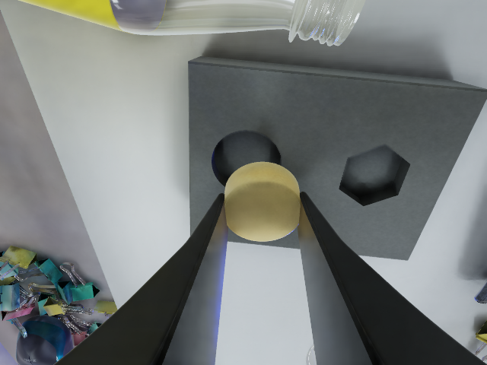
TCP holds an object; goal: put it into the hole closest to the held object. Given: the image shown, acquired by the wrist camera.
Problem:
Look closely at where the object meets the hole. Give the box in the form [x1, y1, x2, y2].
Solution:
[150, 70, 340, 260]
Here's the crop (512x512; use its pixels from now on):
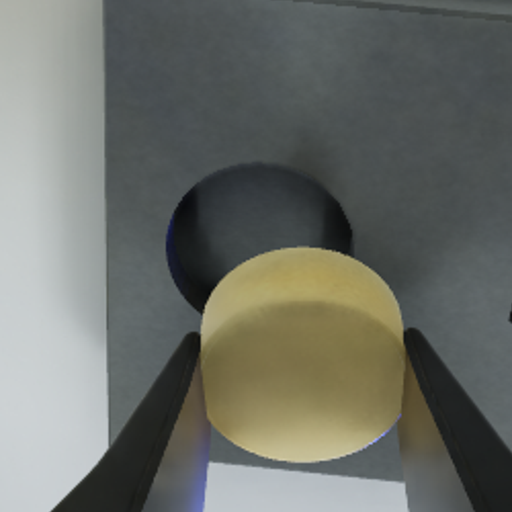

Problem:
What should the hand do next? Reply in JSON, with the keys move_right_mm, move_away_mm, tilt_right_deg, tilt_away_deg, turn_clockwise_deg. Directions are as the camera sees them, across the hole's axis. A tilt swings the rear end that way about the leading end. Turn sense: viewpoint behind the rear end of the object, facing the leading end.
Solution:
{"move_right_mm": -8.0, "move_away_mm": -5.5, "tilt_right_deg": -2, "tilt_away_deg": -7, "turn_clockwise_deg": 0}

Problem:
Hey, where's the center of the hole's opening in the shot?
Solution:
[259, 253]

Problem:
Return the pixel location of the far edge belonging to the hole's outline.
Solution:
[254, 334]

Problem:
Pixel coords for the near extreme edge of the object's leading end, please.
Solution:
[309, 246]

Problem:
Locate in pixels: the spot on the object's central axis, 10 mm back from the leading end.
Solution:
[302, 372]

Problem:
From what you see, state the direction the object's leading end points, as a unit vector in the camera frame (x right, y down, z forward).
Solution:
[0.04, -0.58, 0.82]

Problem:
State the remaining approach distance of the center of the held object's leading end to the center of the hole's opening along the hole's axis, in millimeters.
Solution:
17 mm

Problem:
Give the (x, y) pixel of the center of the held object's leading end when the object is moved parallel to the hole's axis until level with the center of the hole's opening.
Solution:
[301, 284]
